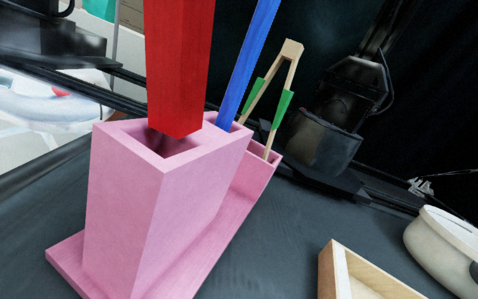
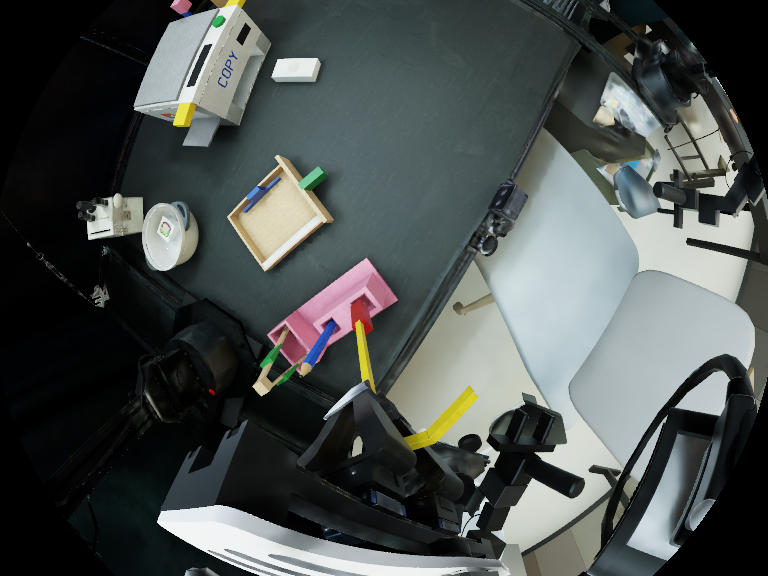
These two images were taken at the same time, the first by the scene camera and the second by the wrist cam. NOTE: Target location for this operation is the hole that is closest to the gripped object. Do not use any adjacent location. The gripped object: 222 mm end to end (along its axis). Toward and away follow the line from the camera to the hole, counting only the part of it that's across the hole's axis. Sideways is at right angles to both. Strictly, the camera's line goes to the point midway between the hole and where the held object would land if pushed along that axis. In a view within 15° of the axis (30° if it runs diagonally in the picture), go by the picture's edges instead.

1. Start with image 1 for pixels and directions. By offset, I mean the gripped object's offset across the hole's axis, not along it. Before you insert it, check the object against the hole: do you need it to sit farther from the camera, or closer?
Closer

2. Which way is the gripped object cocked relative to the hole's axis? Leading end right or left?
Right

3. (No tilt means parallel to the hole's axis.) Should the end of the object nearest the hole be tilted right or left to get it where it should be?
left

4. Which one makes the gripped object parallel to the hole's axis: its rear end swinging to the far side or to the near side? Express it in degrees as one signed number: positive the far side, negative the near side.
1

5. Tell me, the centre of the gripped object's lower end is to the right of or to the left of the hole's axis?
Right
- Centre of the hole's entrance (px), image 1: [164, 137]
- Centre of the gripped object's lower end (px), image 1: [176, 127]
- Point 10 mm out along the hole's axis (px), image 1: [170, 114]
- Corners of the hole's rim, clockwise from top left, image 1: [120, 128], [165, 122], [201, 144], [164, 157]
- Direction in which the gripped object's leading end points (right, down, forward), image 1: [-0.19, 0.86, 0.47]
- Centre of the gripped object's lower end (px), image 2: [359, 307]
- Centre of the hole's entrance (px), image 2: [362, 305]
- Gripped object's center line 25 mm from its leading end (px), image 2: [360, 315]
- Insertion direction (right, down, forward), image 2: [0.06, -0.25, 0.97]
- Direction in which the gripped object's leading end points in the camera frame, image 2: [-0.14, -0.28, 0.95]
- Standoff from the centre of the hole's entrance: 4.6 mm
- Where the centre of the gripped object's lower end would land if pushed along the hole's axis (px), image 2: [359, 305]
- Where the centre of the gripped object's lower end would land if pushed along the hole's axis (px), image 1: [173, 137]

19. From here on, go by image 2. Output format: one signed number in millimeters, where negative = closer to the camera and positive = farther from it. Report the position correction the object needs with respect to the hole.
-1.9

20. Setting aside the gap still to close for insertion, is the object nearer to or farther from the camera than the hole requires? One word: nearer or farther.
farther

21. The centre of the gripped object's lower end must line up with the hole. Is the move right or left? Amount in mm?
3.2 mm right

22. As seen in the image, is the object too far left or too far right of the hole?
Too far left
